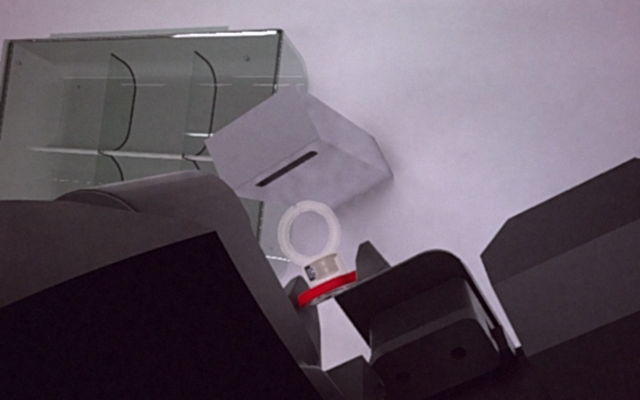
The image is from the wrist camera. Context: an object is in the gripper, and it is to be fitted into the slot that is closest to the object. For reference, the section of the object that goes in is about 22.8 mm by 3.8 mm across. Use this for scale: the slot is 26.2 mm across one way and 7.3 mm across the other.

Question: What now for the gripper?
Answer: Shift the object 2.3 mm right and 4.9 mm farther from the camera. Then guide it straight in.

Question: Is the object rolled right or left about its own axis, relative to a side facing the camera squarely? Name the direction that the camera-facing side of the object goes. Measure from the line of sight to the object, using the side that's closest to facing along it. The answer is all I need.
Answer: left

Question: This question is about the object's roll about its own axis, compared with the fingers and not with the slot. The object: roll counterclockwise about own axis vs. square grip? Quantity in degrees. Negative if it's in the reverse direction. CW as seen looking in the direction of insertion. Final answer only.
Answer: 1.2
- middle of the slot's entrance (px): (286, 169)
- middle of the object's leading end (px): (295, 204)
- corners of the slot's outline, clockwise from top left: (253, 185), (311, 149), (319, 153), (262, 187)
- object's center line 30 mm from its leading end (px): (330, 282)
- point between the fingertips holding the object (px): (335, 272)
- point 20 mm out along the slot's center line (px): (308, 217)
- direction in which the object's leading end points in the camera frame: [-0.41, -0.88, 0.26]
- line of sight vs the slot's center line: 71.0°
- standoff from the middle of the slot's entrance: 15.2 mm
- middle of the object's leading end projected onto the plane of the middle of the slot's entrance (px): (278, 167)
